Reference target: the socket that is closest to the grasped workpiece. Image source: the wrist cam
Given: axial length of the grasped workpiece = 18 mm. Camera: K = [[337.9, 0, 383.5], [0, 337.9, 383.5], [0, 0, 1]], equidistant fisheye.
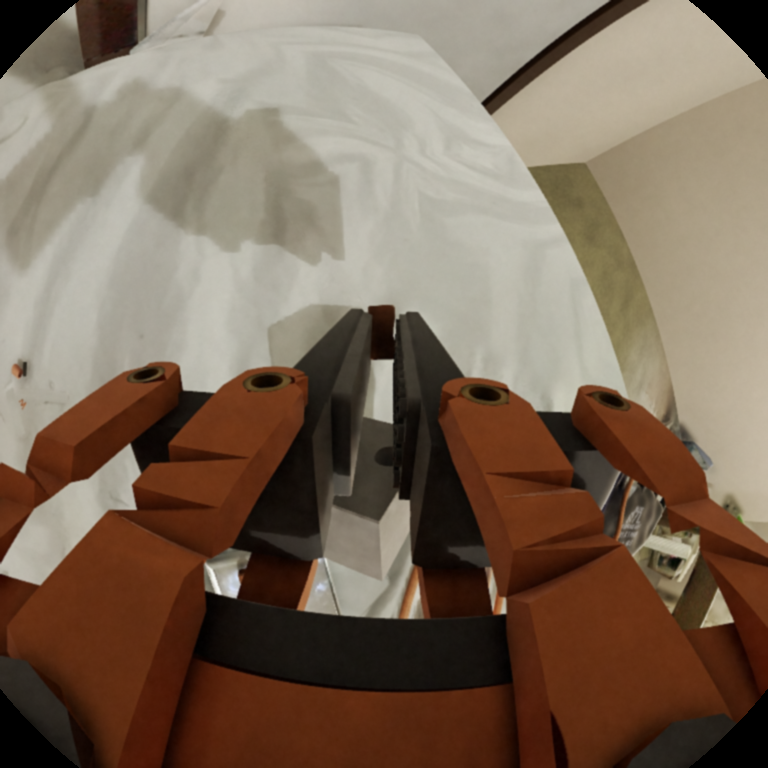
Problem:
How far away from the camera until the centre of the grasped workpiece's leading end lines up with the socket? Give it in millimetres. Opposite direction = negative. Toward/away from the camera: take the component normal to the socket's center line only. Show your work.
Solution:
Leading end at [383, 360], socket at [390, 456]
Gap along the axis ≈ 32.3 mm
Pushed straight in, it lands at [385, 440]
Its miss has a component of 15.7 px farther from the camera
Scale that way ≈ 1.73 px/mm
Offset = 15.7 / 1.73 = 9.1 mm
=> -9.1
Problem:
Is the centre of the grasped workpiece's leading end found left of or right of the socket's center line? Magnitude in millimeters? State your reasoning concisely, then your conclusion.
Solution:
Leading end at [383, 360], socket at [390, 456]
Gap along the axis ≈ 32.3 mm
Pushed straight in, it lands at [385, 440]
Its miss has a component of 5.1 px left
Scale that way ≈ 2.79 px/mm
Offset = 5.1 / 2.79 = 1.8 mm
=> 1.8 mm left
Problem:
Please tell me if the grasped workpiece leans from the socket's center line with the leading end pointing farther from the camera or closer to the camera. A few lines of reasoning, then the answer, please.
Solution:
If it were straight, the grasped workpiece would be seen about 66° from end-on
It's seen about 82° from end-on
Its rear end leans 82 - 66 = 16° farther from the camera, so its leading end points closer to the camera
=> Closer
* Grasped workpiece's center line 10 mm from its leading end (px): [382, 329]
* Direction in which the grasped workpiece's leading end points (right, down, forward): [0.03, 0.98, 0.21]
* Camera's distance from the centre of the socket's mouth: 11.8 cm
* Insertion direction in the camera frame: [0.02, 0.89, 0.46]
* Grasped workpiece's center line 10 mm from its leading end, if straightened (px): [382, 330]
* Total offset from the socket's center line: 9.3 mm
